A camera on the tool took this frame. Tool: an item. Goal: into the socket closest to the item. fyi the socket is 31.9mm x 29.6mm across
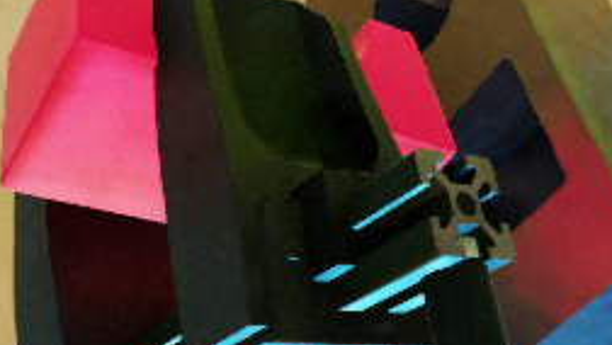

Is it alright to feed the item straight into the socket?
Yes. It's lined up and straight, so guide it straight in.
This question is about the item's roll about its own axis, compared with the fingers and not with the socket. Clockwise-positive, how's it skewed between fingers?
-14°
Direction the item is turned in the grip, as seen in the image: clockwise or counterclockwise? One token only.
counterclockwise
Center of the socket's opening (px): (479, 171)
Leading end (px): (383, 148)
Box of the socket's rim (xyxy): [409, 53, 568, 290]
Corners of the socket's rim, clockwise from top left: (507, 53), (568, 179), (450, 290), (409, 164)
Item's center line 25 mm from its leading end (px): (254, 110)
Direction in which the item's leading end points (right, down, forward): [0.83, 0.25, 0.50]
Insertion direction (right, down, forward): [0.84, 0.23, 0.48]
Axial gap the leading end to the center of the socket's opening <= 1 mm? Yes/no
No
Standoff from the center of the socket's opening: 21 mm
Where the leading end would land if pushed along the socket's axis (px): (479, 173)
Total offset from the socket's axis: 0 mm
